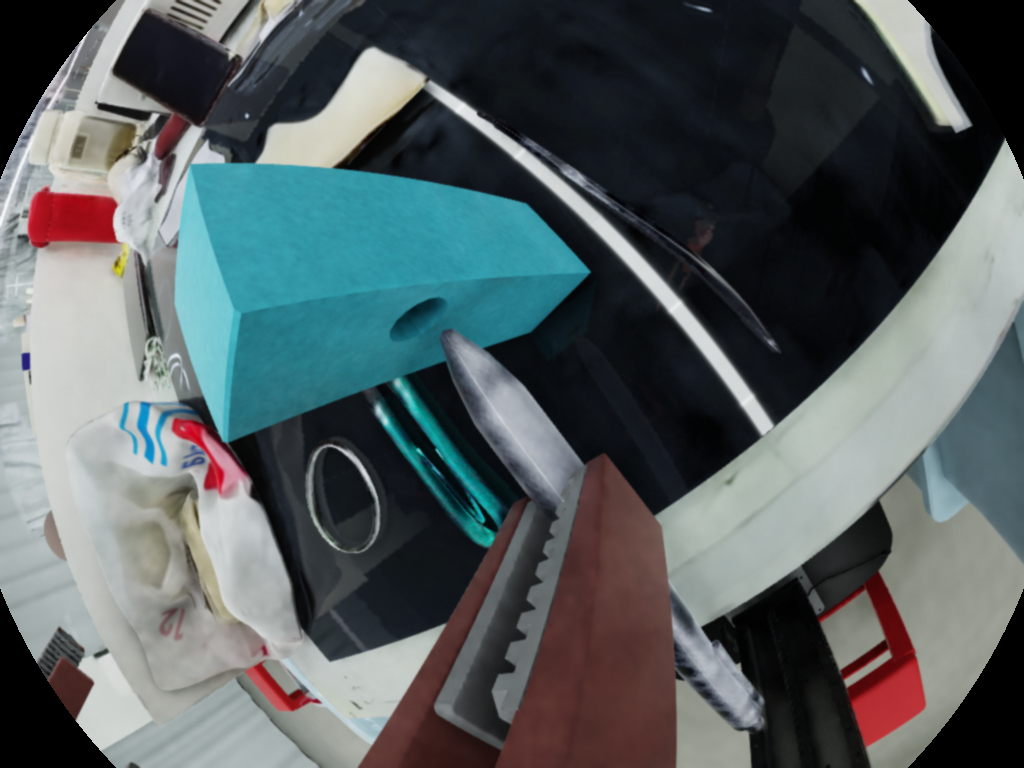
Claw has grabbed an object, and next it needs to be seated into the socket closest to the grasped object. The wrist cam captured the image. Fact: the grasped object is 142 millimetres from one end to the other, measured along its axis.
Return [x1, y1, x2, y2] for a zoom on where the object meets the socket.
[310, 240, 560, 490]
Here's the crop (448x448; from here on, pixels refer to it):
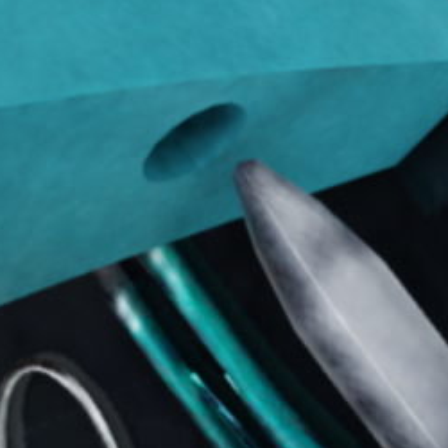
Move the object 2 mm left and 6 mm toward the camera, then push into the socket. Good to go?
Not yet. Tilt the object's tail end 7.4° toward the camera, pivoting on its leading end. Then make that move, and slide it straight in.
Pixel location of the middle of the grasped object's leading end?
(238, 160)
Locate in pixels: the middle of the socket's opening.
(196, 143)
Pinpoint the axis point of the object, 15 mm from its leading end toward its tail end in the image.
(332, 285)
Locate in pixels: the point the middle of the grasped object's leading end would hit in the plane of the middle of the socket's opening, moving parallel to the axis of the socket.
(228, 147)
